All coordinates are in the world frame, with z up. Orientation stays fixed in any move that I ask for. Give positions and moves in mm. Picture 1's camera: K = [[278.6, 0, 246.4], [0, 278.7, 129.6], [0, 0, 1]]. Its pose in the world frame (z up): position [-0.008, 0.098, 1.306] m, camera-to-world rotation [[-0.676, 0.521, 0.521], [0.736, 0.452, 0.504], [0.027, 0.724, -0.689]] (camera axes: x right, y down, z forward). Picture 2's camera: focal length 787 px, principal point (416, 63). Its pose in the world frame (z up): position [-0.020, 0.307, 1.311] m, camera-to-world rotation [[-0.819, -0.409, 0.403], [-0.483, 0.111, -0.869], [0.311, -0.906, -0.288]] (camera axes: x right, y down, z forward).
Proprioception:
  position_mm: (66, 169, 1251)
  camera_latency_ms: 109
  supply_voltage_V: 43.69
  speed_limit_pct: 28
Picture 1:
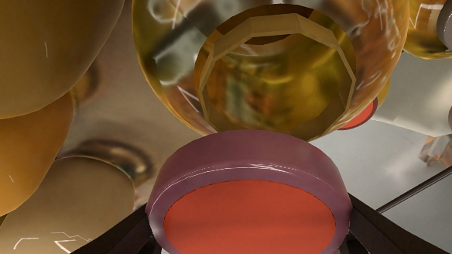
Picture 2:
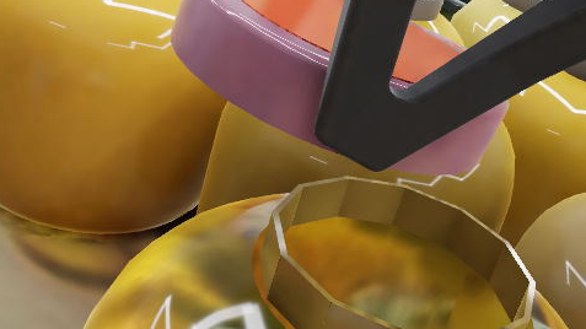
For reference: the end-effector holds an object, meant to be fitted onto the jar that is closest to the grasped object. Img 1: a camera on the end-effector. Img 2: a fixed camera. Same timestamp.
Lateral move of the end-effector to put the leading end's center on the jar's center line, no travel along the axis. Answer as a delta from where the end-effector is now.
(-26, -8, 0)
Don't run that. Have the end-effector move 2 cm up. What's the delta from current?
(0, 0, 20)
